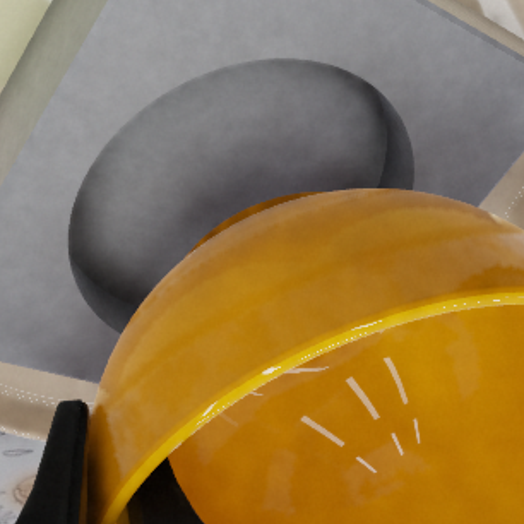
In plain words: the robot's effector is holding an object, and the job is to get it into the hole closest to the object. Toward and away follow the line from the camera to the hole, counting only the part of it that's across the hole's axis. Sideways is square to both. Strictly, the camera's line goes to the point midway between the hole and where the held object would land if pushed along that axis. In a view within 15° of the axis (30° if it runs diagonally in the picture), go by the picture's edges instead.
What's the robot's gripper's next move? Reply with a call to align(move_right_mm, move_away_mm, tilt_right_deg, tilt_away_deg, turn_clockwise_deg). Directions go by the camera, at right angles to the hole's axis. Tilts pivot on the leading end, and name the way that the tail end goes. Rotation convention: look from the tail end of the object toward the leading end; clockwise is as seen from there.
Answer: align(-0.3, -6.1, 3, -5, 0)
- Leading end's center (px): [281, 280]
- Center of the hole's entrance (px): [248, 221]
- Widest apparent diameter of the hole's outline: 365 px
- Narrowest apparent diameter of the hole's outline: 271 px
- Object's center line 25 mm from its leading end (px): [320, 365]
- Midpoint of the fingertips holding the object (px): [103, 455]
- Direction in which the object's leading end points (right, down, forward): [-0.29, -0.68, 0.67]
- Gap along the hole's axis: 0.016 m
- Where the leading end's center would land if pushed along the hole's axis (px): [258, 237]
